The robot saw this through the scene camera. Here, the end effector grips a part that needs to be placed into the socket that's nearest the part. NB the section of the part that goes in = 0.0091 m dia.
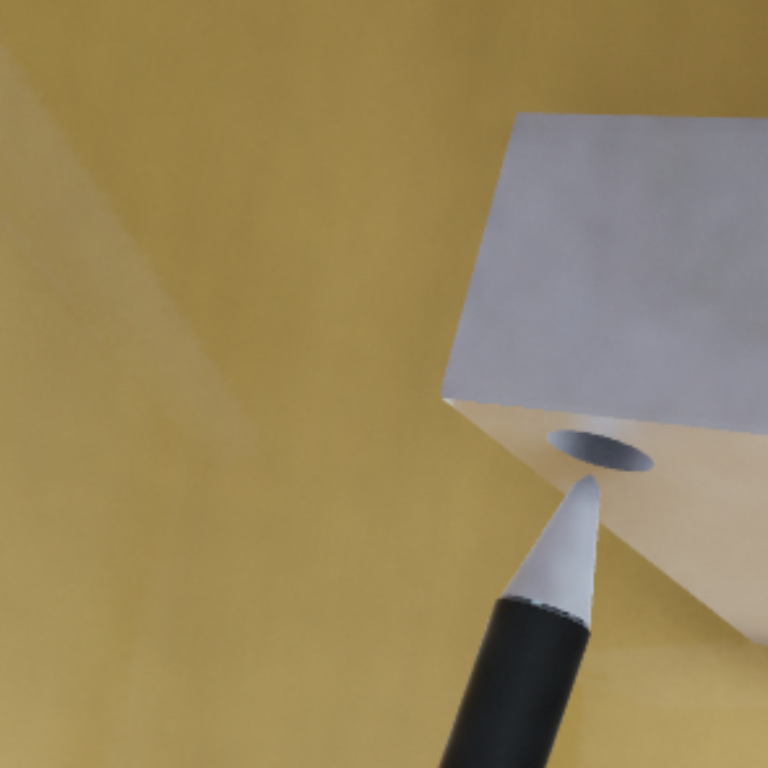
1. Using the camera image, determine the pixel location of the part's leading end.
(591, 475)
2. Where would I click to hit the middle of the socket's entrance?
(600, 451)
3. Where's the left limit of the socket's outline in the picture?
(546, 436)
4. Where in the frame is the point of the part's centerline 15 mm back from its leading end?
(538, 630)
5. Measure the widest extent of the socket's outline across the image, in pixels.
111
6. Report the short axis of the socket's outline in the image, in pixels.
30
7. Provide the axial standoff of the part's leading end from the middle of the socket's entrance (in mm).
2
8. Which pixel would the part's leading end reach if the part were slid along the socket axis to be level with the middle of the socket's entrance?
(595, 459)
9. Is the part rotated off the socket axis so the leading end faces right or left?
right
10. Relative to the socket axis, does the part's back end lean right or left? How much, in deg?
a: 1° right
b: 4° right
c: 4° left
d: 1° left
c
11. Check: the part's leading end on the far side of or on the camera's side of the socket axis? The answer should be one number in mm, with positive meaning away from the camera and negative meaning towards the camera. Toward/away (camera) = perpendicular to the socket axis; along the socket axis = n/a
+3
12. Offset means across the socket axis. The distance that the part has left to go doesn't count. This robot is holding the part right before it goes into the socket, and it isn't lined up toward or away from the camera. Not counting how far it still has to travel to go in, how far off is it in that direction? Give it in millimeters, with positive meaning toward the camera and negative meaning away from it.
-3 mm
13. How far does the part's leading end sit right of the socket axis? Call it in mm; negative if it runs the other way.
0
